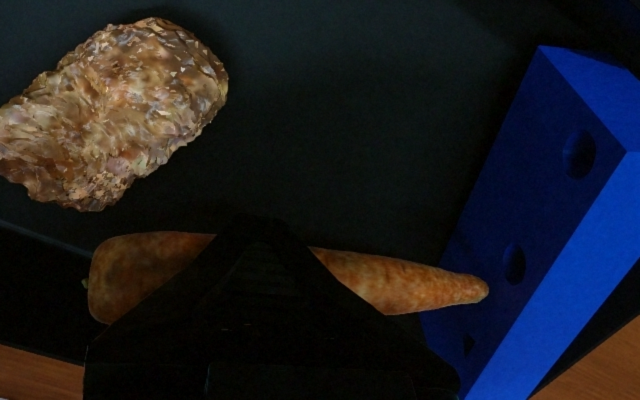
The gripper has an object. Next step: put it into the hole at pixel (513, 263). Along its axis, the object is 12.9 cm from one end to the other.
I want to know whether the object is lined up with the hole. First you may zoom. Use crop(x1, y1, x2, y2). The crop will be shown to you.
crop(350, 160, 560, 370)
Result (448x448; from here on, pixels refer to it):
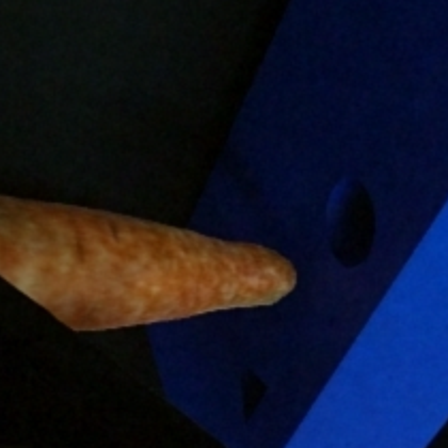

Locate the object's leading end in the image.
(294, 276)

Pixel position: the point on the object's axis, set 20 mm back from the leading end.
(182, 273)

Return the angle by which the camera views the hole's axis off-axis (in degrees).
59.5°

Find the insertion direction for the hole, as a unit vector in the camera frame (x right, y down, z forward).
[0.98, 0.05, 0.19]

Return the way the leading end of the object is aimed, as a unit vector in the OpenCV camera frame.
[0.95, 0.07, 0.29]

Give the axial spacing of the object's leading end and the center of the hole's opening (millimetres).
1.4 mm

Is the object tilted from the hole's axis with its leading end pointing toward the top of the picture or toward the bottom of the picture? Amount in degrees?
Down, 0.6°

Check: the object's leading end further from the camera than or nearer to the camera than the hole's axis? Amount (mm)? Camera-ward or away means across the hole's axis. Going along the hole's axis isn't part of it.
Further, 14.6 mm

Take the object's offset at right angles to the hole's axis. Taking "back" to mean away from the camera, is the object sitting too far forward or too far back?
too far back

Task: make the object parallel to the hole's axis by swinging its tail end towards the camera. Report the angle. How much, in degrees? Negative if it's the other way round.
-5.8
